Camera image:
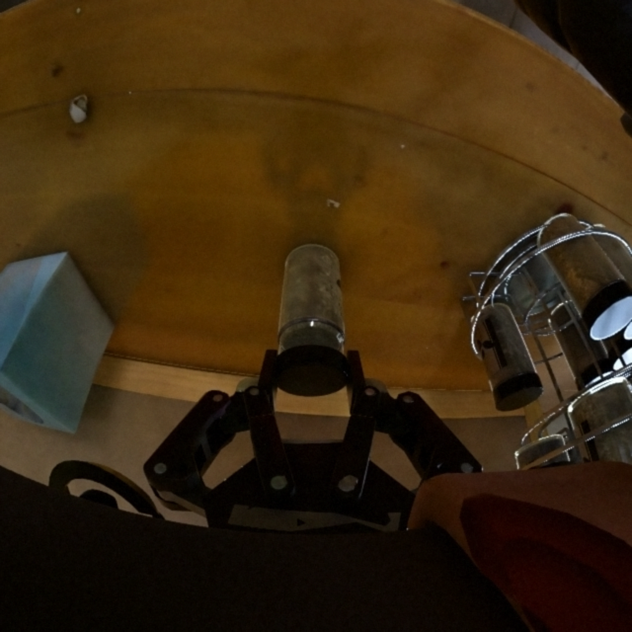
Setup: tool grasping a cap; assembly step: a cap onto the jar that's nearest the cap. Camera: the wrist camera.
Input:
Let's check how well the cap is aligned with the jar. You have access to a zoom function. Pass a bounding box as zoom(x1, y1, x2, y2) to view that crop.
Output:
zoom(260, 310, 370, 420)
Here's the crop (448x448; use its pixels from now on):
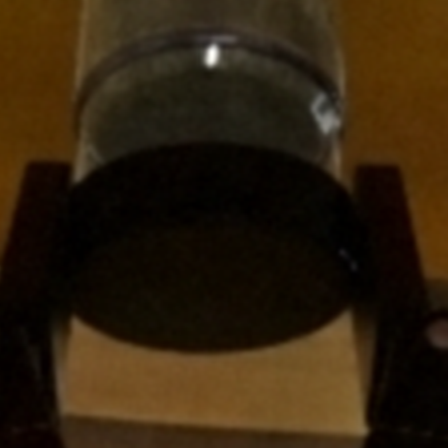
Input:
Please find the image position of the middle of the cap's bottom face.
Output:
[207, 221]
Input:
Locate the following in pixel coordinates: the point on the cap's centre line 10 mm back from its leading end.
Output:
[208, 280]
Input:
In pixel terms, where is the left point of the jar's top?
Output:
[75, 185]
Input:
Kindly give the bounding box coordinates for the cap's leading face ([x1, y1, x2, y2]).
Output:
[60, 140, 354, 287]
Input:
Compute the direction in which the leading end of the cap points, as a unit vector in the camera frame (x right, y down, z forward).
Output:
[-0.02, -0.79, 0.61]
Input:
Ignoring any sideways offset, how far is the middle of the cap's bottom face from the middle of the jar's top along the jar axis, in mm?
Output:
4 mm
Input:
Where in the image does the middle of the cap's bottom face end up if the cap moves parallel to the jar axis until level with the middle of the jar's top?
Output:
[208, 196]
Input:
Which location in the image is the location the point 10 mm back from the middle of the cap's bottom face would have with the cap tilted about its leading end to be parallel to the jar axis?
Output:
[207, 278]
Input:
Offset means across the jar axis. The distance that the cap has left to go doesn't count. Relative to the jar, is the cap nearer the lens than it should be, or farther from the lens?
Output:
Farther
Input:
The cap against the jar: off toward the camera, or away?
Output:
away
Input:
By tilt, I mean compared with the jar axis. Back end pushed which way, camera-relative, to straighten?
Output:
Toward the camera.
